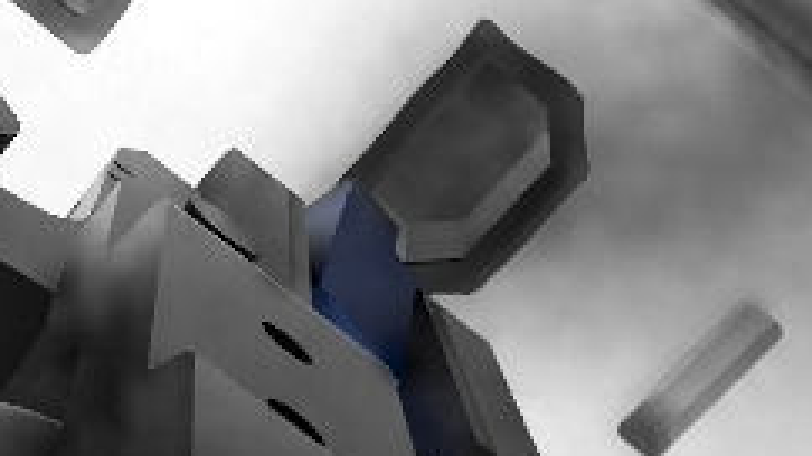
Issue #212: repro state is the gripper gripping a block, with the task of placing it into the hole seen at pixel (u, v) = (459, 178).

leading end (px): (306, 260)
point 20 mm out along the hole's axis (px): (455, 257)
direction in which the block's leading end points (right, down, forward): [0.20, -0.40, 0.89]
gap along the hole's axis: 5.7 mm
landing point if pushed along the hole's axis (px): (312, 238)
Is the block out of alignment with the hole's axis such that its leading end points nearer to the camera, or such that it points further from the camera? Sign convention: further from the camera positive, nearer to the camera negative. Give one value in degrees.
-7
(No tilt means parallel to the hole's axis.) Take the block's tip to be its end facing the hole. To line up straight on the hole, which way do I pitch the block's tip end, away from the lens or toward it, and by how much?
Away from the lens, 7°
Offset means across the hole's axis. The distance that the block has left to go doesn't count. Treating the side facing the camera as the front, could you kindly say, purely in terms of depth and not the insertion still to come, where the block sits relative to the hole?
Behind it
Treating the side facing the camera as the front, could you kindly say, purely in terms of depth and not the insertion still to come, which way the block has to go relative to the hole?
Toward the front
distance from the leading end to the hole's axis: 13.7 mm
